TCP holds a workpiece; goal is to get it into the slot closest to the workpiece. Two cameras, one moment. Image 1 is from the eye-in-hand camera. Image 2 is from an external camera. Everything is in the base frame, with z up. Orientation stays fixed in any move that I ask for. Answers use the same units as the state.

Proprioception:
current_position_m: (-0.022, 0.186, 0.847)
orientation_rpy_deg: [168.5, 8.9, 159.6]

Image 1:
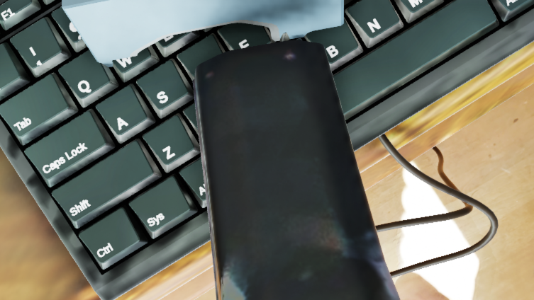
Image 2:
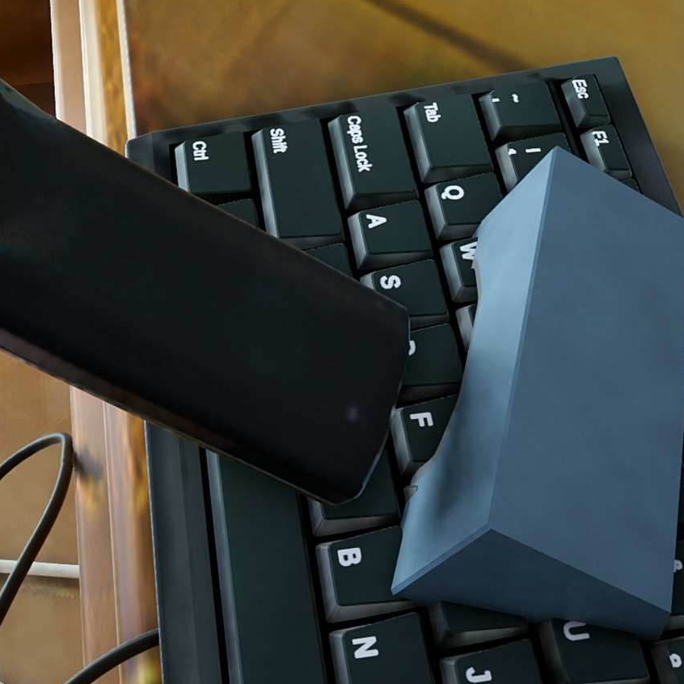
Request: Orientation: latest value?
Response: [168.5, 8.9, 159.6]
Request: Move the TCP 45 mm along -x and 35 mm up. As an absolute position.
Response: (-0.067, 0.186, 0.882)
